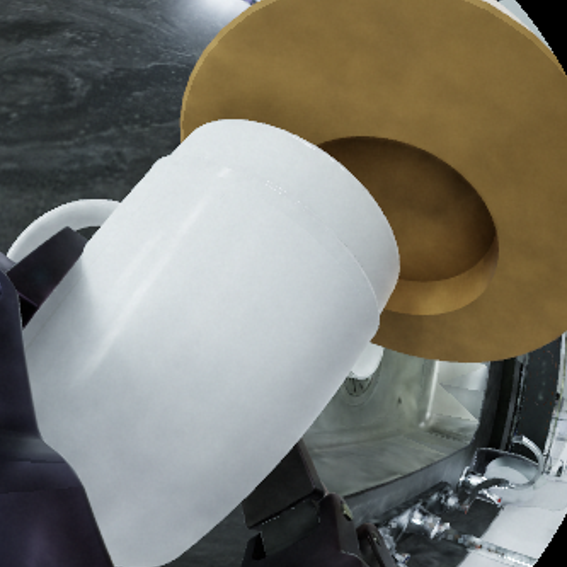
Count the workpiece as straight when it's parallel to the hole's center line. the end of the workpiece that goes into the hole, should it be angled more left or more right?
left

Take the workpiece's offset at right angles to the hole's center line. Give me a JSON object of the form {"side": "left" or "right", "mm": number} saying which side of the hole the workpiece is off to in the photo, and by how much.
{"side": "left", "mm": 28}

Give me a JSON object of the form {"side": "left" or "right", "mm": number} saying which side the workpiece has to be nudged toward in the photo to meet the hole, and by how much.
{"side": "right", "mm": 28}

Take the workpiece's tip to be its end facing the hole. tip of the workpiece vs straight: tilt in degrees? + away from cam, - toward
-8.7°

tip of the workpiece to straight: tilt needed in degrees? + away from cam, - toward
+8.7°

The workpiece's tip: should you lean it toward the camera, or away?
away
